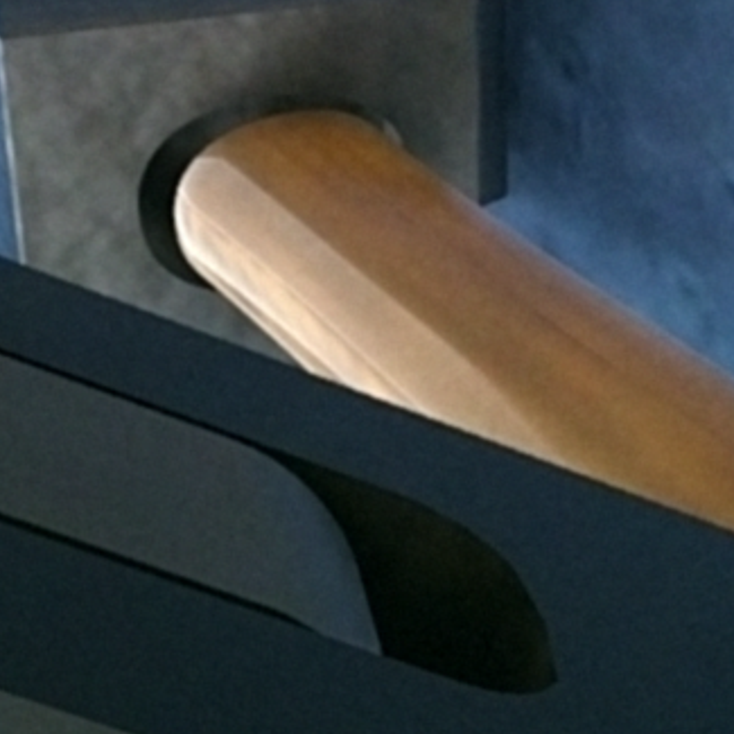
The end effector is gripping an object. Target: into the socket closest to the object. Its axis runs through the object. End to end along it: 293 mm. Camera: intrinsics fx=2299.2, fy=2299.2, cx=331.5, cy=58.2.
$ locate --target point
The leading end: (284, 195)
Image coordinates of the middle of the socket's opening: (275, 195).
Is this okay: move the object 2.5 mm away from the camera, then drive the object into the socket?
No. Swing the object's rear end 13° left and 7° away from the camera, pivoting on its leading end. Then make that move, and slide it straight in.

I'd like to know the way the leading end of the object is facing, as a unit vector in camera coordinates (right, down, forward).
[-0.34, -0.22, 0.91]

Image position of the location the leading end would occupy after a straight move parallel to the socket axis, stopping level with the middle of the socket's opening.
(277, 174)

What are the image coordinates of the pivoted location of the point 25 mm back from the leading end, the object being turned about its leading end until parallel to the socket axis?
(320, 304)

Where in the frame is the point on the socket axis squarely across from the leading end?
(282, 216)
